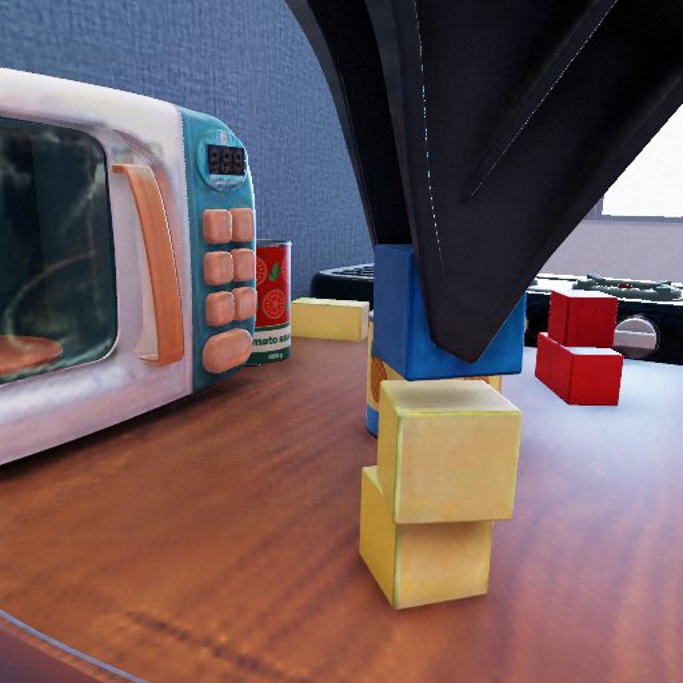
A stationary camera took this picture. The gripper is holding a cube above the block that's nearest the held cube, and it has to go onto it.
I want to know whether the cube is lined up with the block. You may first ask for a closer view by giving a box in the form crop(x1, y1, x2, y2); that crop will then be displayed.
crop(320, 260, 580, 520)
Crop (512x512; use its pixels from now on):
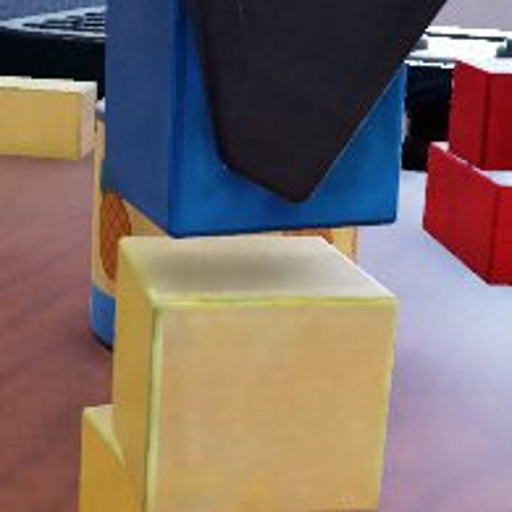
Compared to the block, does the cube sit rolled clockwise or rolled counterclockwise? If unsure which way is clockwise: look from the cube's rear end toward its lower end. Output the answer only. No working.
counterclockwise
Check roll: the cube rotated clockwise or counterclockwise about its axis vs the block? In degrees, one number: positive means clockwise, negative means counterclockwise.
-6
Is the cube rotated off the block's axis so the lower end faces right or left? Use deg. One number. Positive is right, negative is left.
1
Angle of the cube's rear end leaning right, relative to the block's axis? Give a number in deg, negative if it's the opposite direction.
-1
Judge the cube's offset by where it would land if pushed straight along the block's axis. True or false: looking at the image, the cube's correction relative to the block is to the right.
True
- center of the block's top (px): (246, 264)
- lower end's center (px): (241, 204)
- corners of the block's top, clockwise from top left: (111, 235), (320, 233), (403, 298), (155, 302)
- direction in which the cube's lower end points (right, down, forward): [-0.01, 0.98, 0.21]
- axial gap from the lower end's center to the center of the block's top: 9 mm
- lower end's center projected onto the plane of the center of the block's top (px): (237, 268)
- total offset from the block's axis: 3 mm
